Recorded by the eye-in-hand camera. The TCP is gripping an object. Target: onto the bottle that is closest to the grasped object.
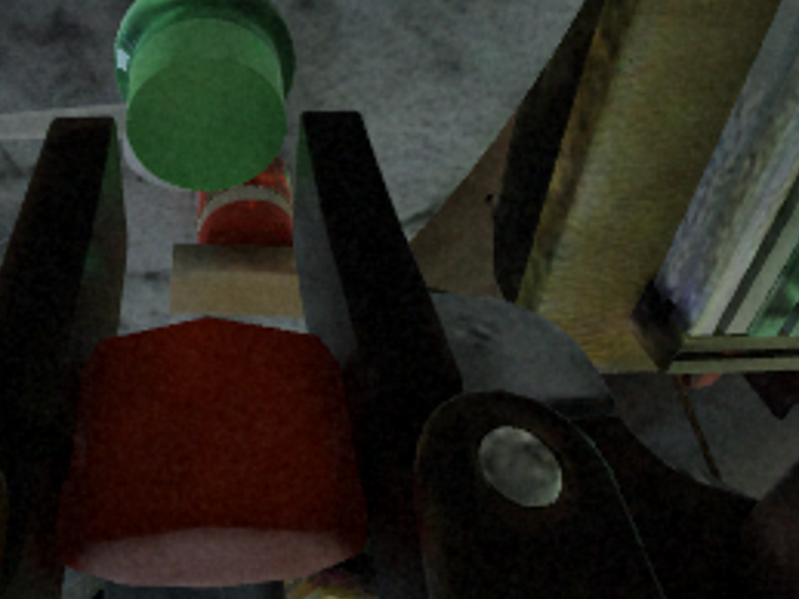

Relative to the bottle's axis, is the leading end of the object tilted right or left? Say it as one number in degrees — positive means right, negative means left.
1
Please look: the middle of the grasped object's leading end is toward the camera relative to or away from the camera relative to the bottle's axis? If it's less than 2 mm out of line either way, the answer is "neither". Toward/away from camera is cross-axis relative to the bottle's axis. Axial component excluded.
neither
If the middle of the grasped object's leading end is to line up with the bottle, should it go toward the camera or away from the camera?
Toward
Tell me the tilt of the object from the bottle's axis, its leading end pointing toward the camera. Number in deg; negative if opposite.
15
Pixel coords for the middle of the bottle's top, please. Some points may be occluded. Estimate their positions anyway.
(206, 128)
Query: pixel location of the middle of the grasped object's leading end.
(211, 380)
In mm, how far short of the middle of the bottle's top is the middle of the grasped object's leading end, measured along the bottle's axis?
37.8 mm
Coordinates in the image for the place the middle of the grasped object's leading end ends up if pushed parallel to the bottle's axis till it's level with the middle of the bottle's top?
(205, 138)
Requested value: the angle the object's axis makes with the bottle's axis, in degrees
15°
